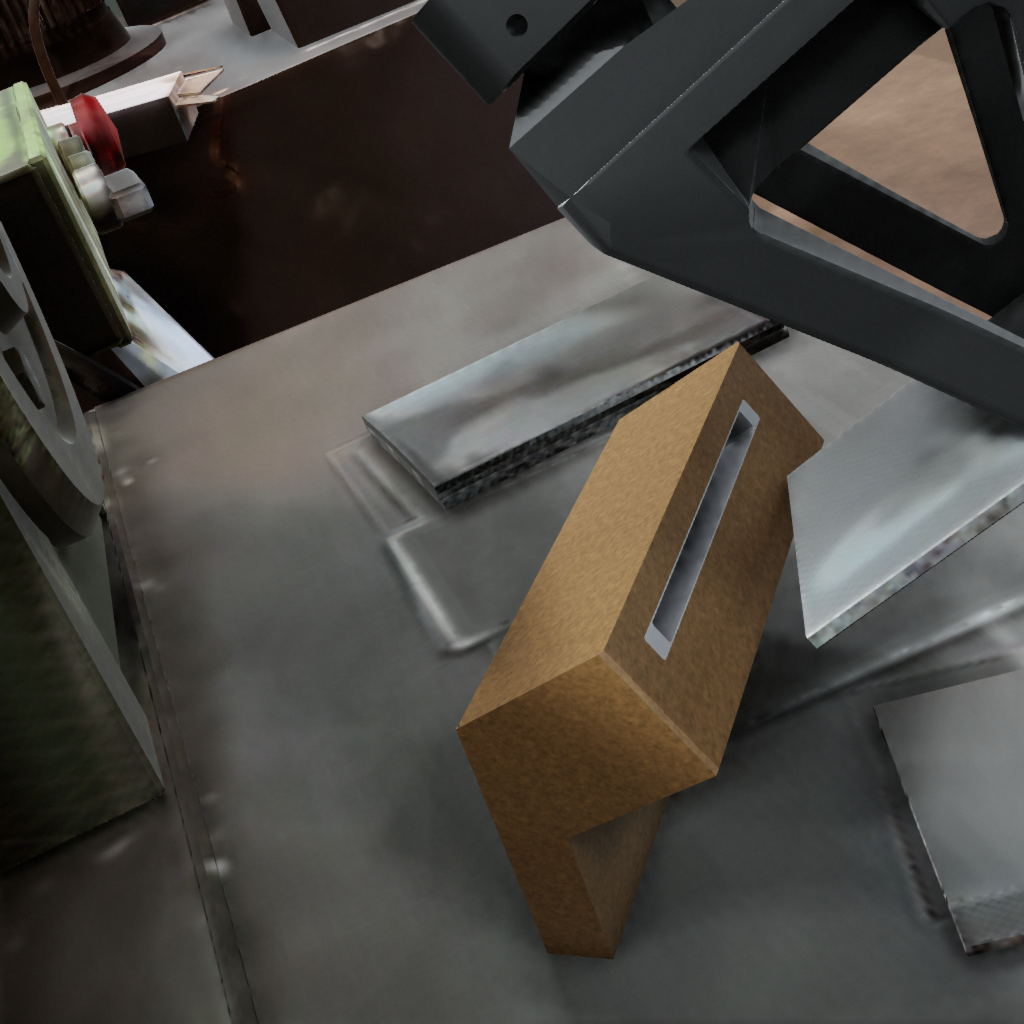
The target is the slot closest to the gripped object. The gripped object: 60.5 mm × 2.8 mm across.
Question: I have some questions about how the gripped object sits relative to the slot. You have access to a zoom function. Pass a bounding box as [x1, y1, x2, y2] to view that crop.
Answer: [464, 280, 1024, 840]
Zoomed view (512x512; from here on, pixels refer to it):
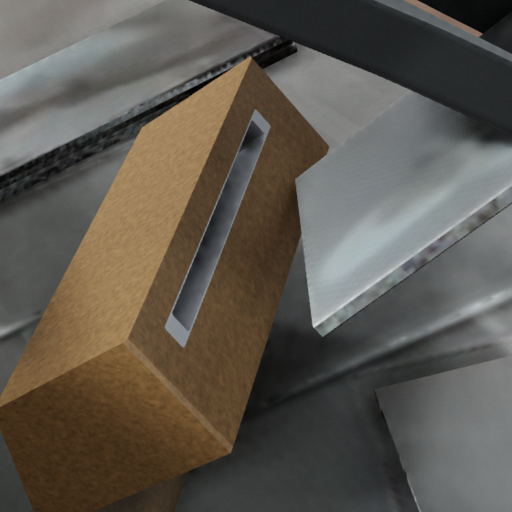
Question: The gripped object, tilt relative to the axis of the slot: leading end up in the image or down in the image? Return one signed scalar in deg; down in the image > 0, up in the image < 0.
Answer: 8
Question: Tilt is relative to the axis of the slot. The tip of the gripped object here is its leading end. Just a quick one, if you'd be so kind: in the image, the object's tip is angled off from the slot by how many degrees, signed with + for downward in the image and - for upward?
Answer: +8°
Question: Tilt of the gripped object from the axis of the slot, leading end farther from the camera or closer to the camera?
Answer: Closer
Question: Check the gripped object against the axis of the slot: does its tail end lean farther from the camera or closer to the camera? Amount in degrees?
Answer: 15 degrees farther
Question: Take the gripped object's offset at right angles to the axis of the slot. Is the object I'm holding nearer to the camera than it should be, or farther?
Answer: It's farther than it should be.
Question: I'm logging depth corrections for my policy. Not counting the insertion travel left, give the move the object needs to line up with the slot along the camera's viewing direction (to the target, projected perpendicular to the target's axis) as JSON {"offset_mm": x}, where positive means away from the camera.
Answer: {"offset_mm": -3.7}
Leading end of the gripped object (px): (307,249)
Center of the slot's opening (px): (223,216)
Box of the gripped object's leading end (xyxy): [295, 179, 323, 337]
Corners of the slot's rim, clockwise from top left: (251,119), (265,135), (188,332), (171,314)
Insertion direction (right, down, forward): [-0.66, 0.43, 0.62]
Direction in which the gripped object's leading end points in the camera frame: [-0.71, 0.60, 0.37]
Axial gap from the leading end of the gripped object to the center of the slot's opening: 9.8 mm
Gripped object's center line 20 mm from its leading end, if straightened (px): (399,201)
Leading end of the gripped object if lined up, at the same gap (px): (264,192)
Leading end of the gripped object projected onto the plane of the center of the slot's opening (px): (266,271)
